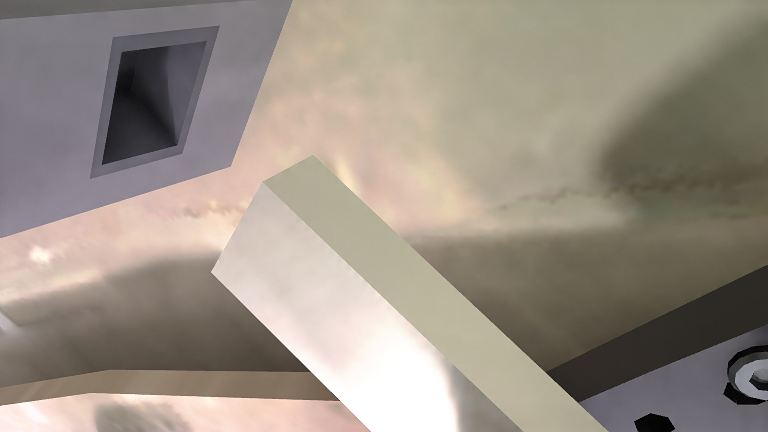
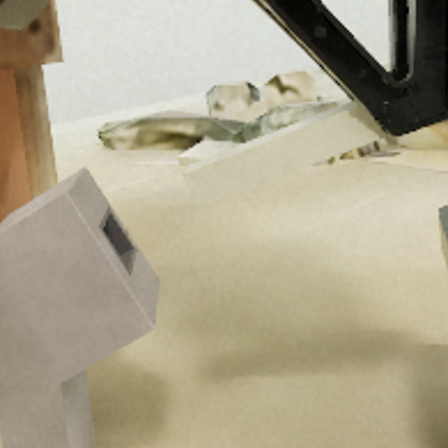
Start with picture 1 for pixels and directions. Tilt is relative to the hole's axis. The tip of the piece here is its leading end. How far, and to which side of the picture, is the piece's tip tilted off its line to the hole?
5° to the left
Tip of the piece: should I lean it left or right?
Right.
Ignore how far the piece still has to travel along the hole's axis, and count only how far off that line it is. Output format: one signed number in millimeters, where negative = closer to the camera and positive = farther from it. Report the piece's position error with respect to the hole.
-3.7
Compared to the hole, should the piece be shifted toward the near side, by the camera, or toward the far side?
Toward the far side, 3.7 mm.
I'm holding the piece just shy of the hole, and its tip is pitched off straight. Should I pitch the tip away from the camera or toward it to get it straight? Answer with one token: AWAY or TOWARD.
AWAY
